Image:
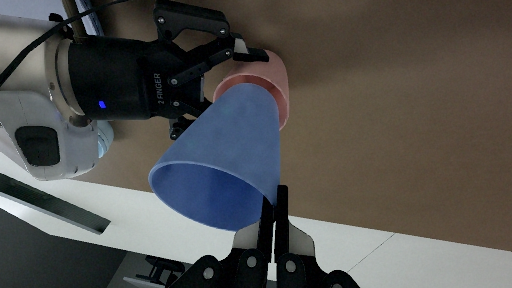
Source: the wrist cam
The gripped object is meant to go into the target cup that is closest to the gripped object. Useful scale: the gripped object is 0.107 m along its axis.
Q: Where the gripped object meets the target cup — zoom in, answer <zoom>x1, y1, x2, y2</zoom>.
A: <zoom>110, 20, 360, 270</zoom>
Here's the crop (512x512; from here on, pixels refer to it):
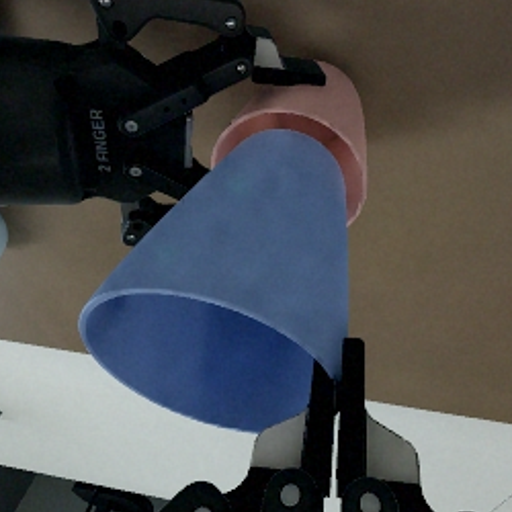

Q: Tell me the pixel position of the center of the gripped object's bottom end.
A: [287, 179]

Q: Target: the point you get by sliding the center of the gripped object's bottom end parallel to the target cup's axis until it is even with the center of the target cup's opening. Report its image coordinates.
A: [288, 177]

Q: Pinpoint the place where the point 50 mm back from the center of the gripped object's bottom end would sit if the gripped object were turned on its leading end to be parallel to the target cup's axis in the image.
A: [263, 248]

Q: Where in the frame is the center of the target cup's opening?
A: [287, 185]

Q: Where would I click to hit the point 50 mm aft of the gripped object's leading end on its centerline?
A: [259, 250]

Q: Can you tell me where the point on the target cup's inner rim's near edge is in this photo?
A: [310, 118]

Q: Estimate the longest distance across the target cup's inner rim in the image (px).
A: 150 px

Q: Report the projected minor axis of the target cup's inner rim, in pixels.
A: 123 px

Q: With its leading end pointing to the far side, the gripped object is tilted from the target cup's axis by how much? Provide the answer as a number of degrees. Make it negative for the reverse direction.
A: -2

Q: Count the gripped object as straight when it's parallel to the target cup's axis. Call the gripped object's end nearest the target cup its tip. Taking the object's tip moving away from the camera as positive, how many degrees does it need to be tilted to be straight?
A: 2°

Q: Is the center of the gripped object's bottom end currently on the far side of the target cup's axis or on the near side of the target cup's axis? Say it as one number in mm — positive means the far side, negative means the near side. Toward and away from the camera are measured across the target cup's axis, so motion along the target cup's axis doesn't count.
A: -5
